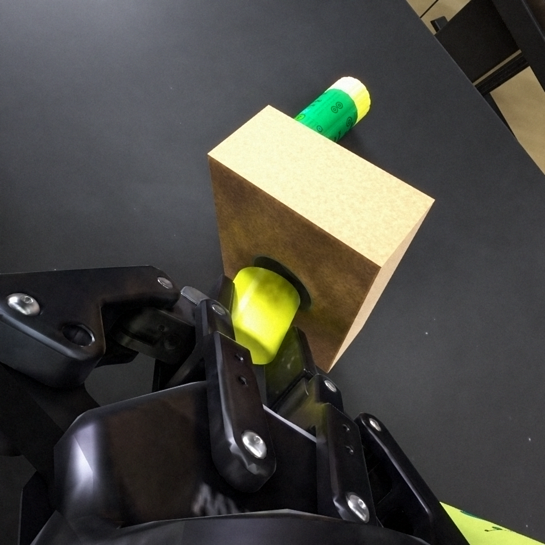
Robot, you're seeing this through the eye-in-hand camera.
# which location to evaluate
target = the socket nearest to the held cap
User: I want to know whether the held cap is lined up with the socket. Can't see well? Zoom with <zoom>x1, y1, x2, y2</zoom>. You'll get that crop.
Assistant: <zoom>170, 210, 340, 380</zoom>
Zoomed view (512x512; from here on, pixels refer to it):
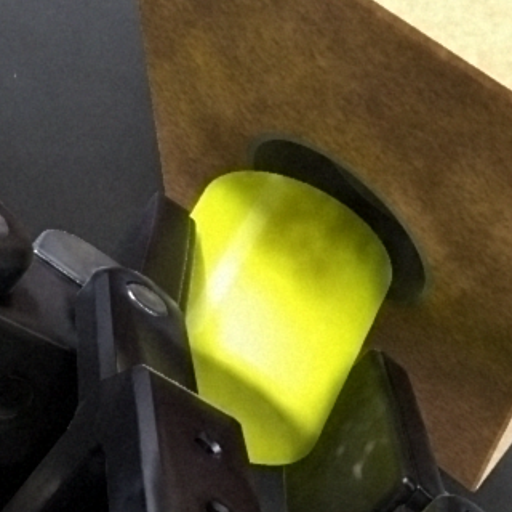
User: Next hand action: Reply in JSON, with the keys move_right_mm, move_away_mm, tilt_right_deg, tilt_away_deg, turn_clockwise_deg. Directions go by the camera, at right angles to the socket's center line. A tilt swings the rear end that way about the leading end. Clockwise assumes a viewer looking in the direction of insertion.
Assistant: {"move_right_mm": 2.6, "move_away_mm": -5.2, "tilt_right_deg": -13, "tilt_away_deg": 10, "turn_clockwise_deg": 0}
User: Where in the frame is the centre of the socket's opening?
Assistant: (336, 222)
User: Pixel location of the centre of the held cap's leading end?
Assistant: (295, 241)
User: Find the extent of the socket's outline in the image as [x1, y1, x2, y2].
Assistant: [253, 139, 424, 300]
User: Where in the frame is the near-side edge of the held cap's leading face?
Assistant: (331, 195)
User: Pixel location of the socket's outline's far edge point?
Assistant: (309, 251)
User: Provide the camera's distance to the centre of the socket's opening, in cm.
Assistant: 18.2 cm
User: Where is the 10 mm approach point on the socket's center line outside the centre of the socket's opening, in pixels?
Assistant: (293, 270)
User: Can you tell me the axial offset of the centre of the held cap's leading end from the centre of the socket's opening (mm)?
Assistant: 4.4
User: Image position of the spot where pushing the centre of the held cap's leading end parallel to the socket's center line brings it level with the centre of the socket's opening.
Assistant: (314, 221)
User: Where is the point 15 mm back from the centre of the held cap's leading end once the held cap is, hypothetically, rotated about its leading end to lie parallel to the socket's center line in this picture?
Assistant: (229, 312)
